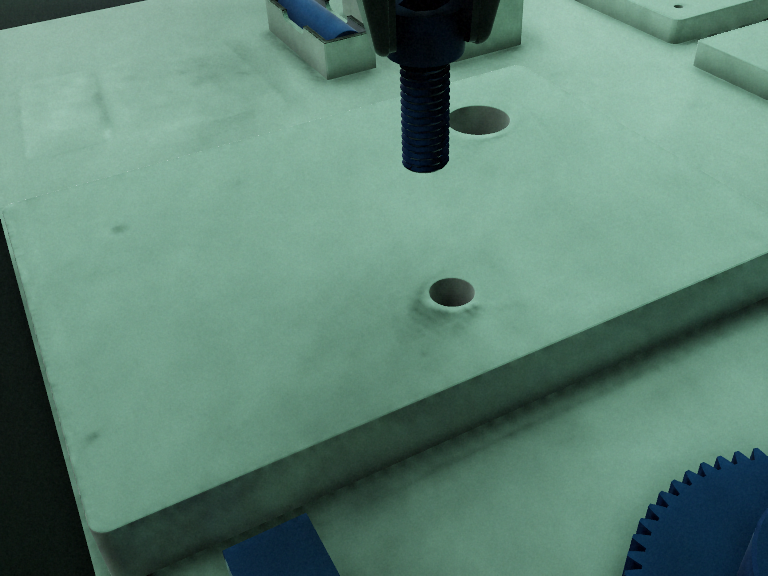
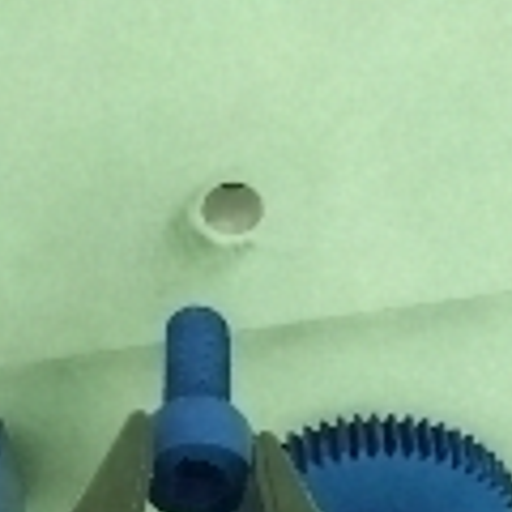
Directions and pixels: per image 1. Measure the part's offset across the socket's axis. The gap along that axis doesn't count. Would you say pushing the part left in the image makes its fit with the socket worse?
Yes
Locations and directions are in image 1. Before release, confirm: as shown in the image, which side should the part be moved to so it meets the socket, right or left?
Right
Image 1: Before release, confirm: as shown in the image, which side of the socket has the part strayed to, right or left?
Left
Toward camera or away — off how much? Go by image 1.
1.6 mm toward the camera.
